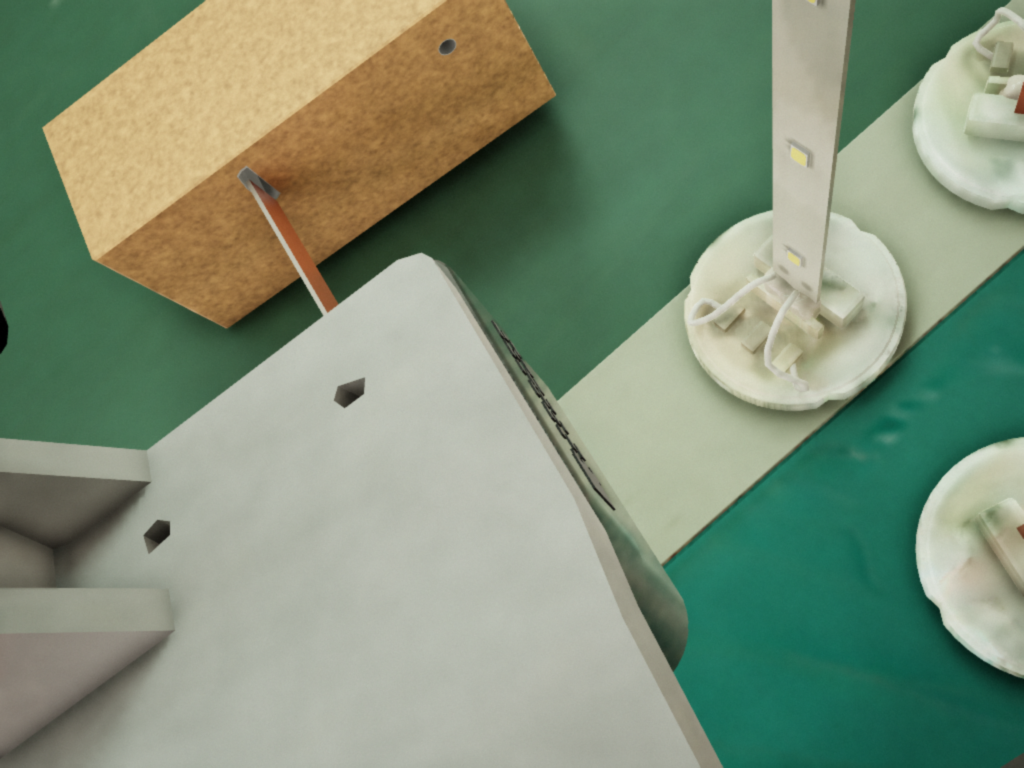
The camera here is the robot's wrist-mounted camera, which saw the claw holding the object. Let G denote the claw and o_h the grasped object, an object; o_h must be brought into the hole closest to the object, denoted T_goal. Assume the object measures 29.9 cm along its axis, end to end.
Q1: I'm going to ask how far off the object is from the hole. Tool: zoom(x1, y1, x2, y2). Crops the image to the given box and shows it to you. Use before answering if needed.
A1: zoom(180, 130, 360, 310)
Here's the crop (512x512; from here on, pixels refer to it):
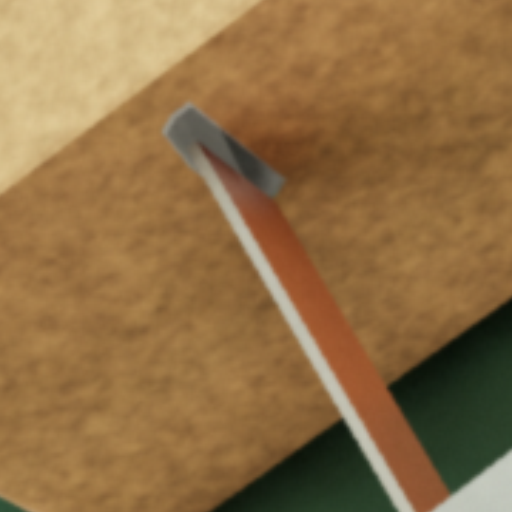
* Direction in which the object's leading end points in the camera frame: [-0.49, -0.78, 0.38]
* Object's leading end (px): [231, 174]
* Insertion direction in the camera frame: [-0.46, -0.80, 0.39]
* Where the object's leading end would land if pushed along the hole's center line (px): [226, 164]
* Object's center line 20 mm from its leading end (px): [345, 379]
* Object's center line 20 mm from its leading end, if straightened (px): [334, 383]
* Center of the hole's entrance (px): [220, 159]
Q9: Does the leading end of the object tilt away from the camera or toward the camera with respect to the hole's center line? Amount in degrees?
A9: 0°
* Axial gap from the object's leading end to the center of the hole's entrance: 1.0 mm
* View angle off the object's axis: 50°
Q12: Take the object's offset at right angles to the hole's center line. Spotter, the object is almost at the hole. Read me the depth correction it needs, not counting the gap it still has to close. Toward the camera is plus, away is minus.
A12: +0.7 mm
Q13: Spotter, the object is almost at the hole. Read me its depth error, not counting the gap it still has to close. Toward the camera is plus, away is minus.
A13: -0.7 mm
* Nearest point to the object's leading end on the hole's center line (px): [225, 169]
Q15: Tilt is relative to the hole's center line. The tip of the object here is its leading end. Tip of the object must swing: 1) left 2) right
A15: 2
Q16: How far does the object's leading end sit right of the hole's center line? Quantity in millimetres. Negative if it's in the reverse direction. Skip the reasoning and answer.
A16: +0.2
